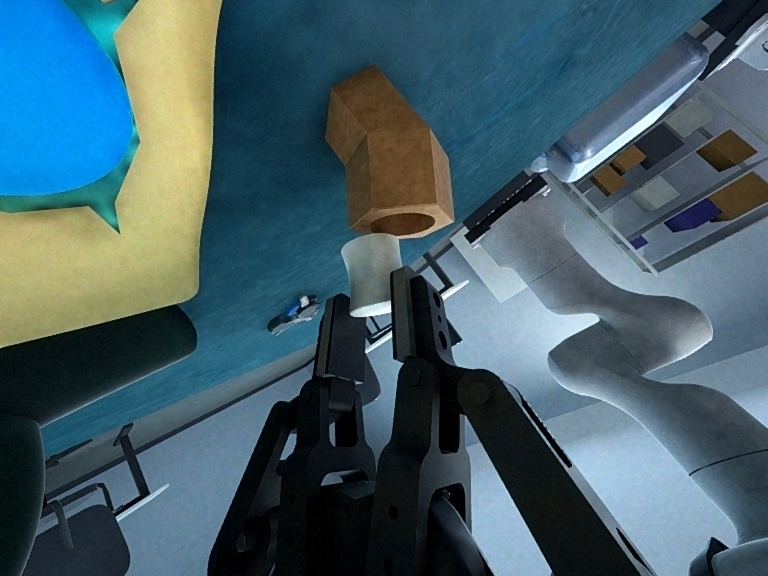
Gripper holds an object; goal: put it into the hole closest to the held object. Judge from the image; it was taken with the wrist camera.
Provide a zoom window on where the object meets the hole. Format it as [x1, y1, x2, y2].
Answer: [270, 150, 470, 350]
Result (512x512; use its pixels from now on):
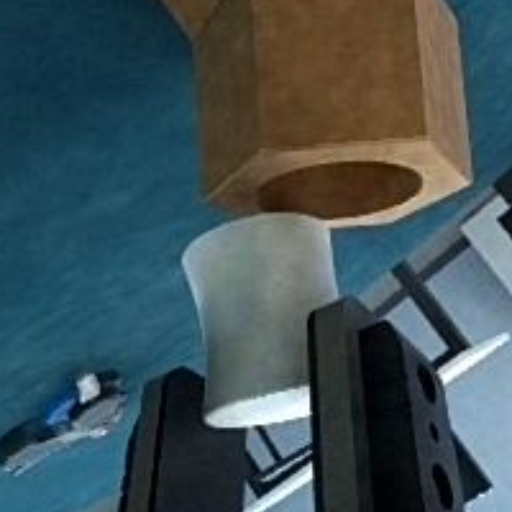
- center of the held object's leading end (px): (256,250)
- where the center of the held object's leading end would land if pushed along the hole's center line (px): (253,205)
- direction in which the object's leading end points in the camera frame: [-0.21, -0.95, 0.25]
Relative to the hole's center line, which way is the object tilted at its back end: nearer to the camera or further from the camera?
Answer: nearer
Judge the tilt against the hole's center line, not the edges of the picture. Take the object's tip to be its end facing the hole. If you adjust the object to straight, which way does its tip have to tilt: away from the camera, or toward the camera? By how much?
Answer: Toward the camera, 9 degrees
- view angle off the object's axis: 66°
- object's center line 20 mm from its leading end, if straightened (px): (263,354)
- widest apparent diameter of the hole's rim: 172 px
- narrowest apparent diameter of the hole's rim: 57 px
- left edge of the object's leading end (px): (183,266)
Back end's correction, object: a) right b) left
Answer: b
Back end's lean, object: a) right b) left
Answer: a
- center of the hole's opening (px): (337,194)
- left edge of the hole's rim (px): (252,201)
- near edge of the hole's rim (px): (341,161)
